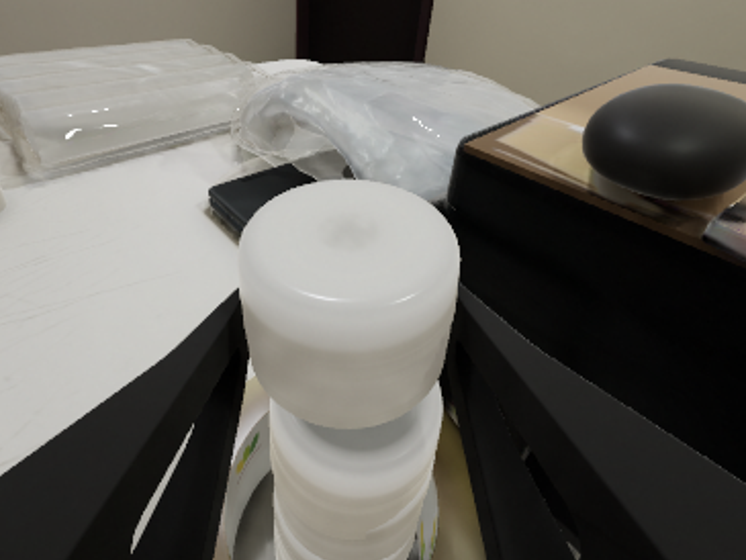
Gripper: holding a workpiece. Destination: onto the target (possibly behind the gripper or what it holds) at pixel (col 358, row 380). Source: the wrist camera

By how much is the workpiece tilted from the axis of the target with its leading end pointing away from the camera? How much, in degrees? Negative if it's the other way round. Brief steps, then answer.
If it were straight, the workpiece would be seen about 41° from end-on
It's seen about 40° from end-on
Its rear end leans 41 - 40 = 1° toward the camera, so its leading end points away from the camera
So: 1

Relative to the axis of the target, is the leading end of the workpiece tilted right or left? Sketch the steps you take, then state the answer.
Leading end at [347, 329]
30 mm back along its center line: [348, 244]
If it were straight, that would be at [355, 243]
The difference has a component of 6.8 px left
At about 4.12 px/mm, that's 6.8 / 4.12 = 1.7 mm
Its rear end leans asin(1.7 / 30) = 3° that way, so its leading end points right
So: right

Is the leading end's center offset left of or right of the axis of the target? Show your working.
Leading end at [347, 329], target at [358, 380]
Gap along the axis ≈ 22.3 mm
Pushed straight on, it lands at [342, 380]
Its miss has a component of 15.3 px left
Scale that way ≈ 3.3 px/mm
Offset = 15.3 / 3.3 = 4.6 mm
So: left
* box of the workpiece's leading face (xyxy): [249, 263, 445, 428]
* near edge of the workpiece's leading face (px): [334, 428]
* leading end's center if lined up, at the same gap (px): [364, 329]
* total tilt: 3 deg
